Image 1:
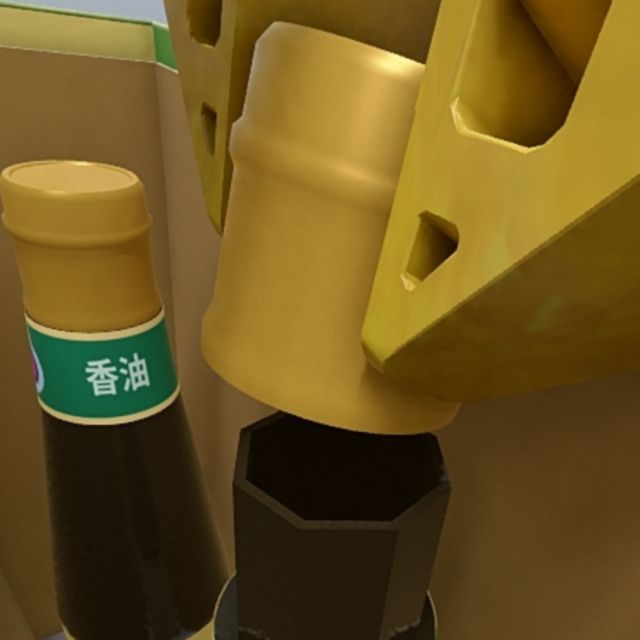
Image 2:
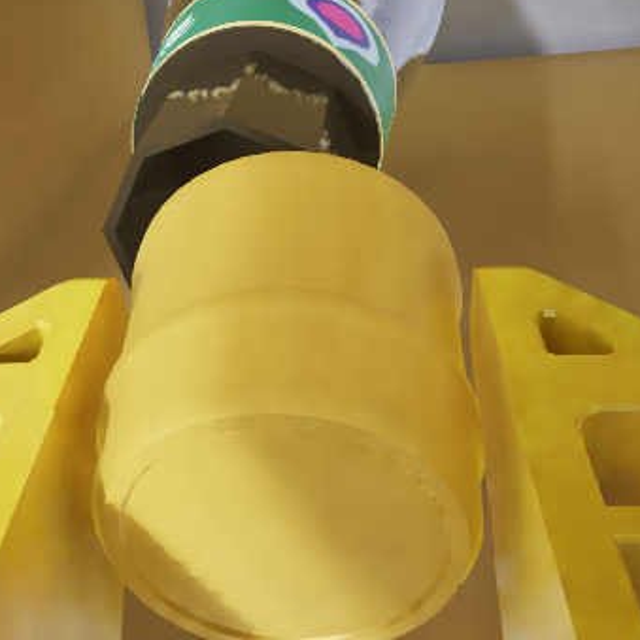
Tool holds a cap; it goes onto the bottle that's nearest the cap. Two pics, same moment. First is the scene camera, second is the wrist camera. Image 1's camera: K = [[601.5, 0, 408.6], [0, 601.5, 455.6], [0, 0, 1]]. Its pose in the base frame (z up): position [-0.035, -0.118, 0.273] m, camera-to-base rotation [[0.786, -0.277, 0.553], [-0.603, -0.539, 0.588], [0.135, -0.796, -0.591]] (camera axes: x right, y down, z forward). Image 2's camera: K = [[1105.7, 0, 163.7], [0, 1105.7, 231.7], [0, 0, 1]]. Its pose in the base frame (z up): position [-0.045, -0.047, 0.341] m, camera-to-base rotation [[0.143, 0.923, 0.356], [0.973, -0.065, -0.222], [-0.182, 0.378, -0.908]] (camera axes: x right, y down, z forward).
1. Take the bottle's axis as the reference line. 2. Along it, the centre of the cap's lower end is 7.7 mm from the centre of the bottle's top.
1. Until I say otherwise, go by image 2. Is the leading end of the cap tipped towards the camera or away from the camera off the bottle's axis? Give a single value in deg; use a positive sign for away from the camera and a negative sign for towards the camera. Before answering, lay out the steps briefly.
If it were straight, the cap would be seen about 25° from end-on
It's seen about 38° from end-on
Its rear end leans 38 - 25 = 13° away from the camera, so its leading end points towards the camera
So: -13

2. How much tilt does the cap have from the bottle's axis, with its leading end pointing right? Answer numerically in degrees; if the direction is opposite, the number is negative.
-6

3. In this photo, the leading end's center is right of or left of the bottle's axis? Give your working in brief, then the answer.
Leading end at (294, 287), bottle at (224, 238)
Gap along the axis ≈ 7.7 mm
Pushed straight on, it lands at (299, 258)
Its miss has a component of 77.8 px right
Scale that way ≈ 8.94 px/mm
Offset = 77.8 / 8.94 = 8.7 mm
So: Right

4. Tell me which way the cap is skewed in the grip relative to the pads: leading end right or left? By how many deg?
0°
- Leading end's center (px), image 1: (335, 369)
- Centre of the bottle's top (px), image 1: (344, 456)
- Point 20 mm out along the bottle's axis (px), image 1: (358, 309)
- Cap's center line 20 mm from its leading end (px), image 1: (377, 212)
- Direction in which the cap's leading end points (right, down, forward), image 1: [-0.30, 0.85, 0.44]
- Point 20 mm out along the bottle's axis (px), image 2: (196, 317)
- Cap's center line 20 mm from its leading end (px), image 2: (287, 422)
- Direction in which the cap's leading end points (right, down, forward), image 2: [0.12, -0.58, 0.81]
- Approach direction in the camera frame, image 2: [0.18, -0.38, 0.91]
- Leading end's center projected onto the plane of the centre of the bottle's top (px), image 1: (331, 418)

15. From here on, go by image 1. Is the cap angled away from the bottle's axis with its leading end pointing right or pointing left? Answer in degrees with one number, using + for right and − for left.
-10

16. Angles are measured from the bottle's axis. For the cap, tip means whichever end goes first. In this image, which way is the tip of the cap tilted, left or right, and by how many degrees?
Left, 10 degrees
